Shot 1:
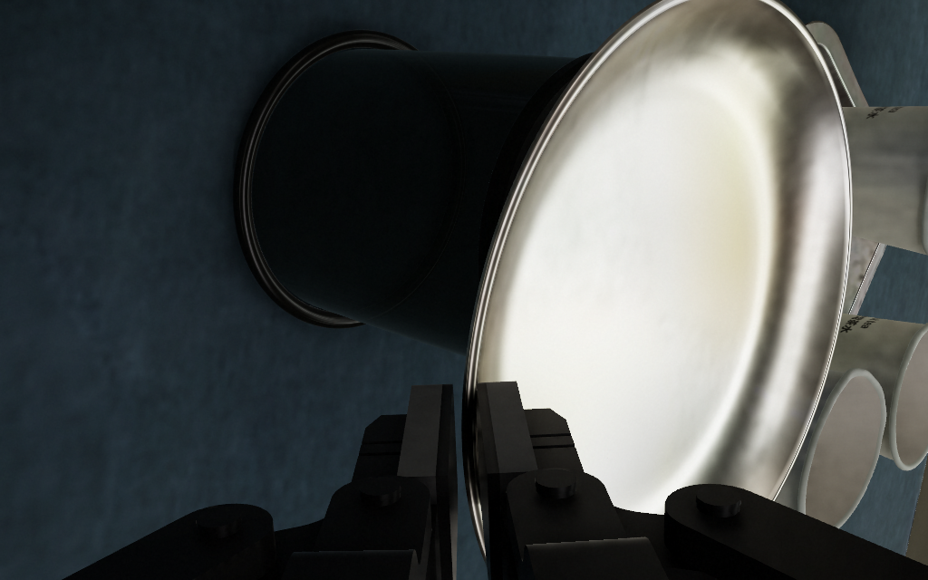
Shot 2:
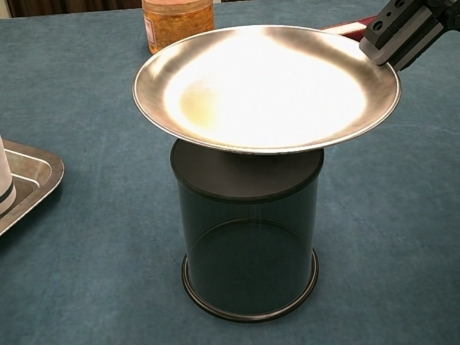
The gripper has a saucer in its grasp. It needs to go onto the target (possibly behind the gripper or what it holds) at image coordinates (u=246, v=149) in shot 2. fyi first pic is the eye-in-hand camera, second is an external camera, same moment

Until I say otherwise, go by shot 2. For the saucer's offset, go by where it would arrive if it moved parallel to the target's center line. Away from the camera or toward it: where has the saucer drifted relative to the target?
Away from it
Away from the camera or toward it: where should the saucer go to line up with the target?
Toward it
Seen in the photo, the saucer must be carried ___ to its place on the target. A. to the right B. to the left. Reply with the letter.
B
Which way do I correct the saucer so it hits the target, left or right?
left
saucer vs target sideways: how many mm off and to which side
10 mm, right
